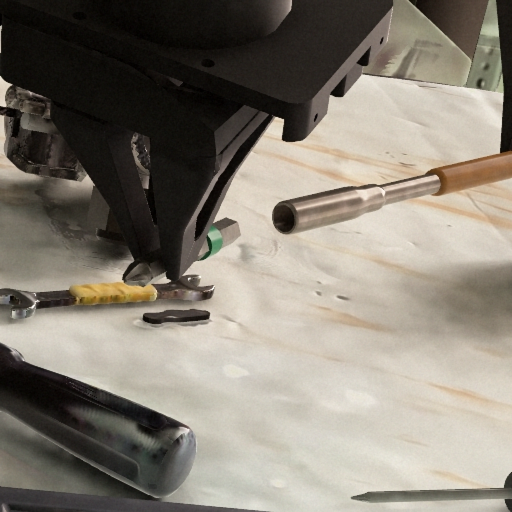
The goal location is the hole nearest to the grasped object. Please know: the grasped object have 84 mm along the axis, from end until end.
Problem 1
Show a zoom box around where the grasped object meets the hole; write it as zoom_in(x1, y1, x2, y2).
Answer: zoom_in(90, 140, 330, 380)
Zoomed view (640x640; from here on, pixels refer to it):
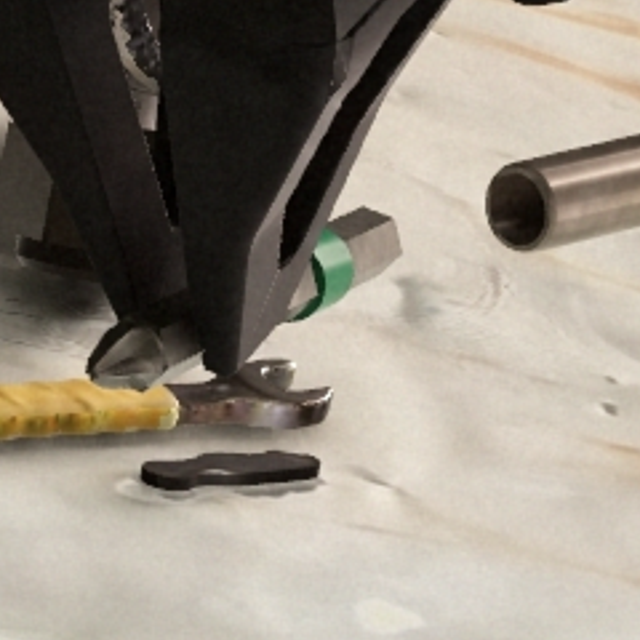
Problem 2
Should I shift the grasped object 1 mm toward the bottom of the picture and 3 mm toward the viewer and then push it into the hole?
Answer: No. That move goes the wrong way. Tilt the grasped object's rear end 5 degrees toward the top of the picture and 19 degrees away from the viewer, pivoting on its leading end. Shift the grasped object 1 mm toward the bottom of the picture and 3 mm away from the viewer. Then push it straight in.
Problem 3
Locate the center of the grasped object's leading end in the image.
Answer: x=373, y=239
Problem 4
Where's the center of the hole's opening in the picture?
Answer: x=517, y=209
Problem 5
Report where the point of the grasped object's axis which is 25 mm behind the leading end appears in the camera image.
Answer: x=296, y=276
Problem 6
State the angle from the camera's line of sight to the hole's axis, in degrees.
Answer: 42
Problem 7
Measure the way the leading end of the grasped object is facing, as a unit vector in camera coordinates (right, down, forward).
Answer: [0.37, -0.19, 0.91]
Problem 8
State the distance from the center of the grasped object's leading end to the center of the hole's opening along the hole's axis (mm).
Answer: 32
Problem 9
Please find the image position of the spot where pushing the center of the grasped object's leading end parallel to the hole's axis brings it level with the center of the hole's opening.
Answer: x=533, y=201
